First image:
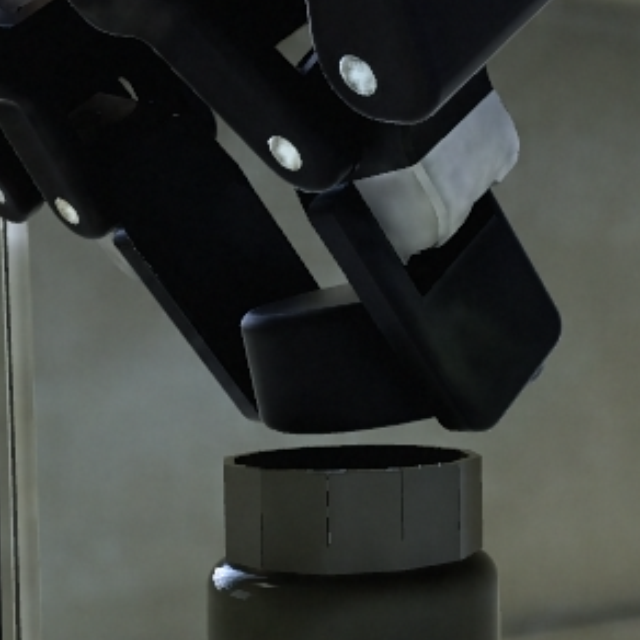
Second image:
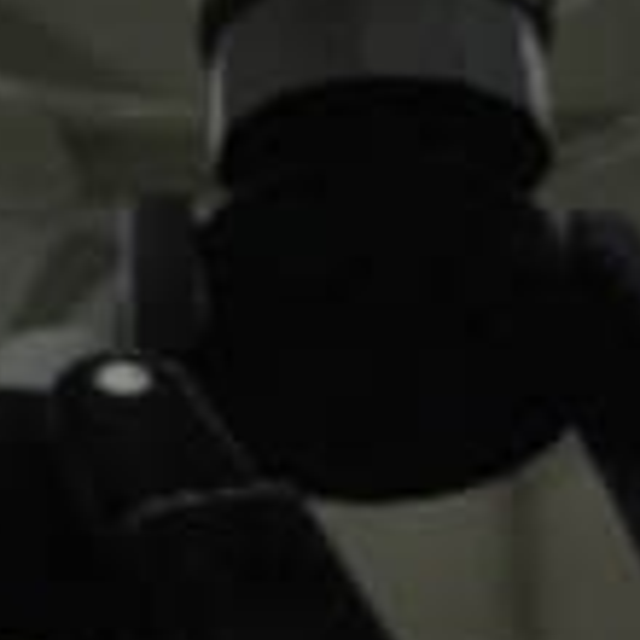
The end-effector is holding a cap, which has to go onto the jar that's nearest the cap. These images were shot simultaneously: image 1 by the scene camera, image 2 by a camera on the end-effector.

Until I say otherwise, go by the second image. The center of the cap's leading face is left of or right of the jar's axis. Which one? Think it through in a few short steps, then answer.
Leading end at [368, 271], jar at [380, 165]
Gap along the axis ≈ 7.9 mm
Pushed straight on, it lands at [364, 208]
Its miss has a component of 18.3 px left
Scale that way ≈ 8.98 px/mm
Offset = 18.3 / 8.98 = 2.0 mm
Answer: Left

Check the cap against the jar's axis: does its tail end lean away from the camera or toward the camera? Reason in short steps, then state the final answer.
Leading end at [368, 271]
10 mm back along its center line: [377, 347]
If it were straight, that would be at [372, 356]
The difference has a component of 7.3 px toward the camera
At about 3.71 px/mm, that's 7.3 / 3.71 = 2.0 mm
Its tail end leans asin(2.0 / 10) = 12° that way, so its leading end points away from the camera
Answer: Toward

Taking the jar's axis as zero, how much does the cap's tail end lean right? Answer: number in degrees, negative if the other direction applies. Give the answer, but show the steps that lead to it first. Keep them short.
Leading end at [368, 271]
10 mm back along its center line: [377, 347]
If it were straight, that would be at [372, 356]
The difference has a component of 5.4 px right
At about 9.38 px/mm, that's 5.4 / 9.38 = 0.6 mm
Its tail end leans asin(0.6 / 10) = 3° that way, so its leading end points left
Answer: 3

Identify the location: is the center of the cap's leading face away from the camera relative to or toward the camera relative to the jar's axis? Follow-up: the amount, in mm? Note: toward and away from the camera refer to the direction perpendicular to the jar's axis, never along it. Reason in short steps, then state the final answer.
The second image: leading end at [368, 271], jar at [380, 165]
The first image: leading end at [405, 398], jar at [351, 456]
Let g be the gap along the axis, d the offset away from the second image's camera, and s the offset to the right in the second image
s ≈ -2.0 mm
In the second image it looks 11.8 mm out along the axis: 0.87 g + 0.49 d = 11.8
In the first image it looks 8.2 mm across the axis (right is positive): 0.67 d - 0.75 s = 8.2
Solving: g = 7.9 mm, d = 10.0 mm
Answer: 10.0 mm away
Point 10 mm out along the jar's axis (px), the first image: [349, 386]
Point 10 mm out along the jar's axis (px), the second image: [385, 248]
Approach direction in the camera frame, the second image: [0.04, -0.80, 0.60]
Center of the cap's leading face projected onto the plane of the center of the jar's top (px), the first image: [406, 450]

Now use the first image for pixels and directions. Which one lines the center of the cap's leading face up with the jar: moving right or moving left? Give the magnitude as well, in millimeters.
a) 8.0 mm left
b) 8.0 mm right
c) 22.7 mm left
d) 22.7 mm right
a

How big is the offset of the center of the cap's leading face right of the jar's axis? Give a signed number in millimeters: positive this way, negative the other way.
8.0

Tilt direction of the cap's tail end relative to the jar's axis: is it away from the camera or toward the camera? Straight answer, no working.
Toward

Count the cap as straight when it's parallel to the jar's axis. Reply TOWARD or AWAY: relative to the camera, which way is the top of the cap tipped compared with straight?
TOWARD
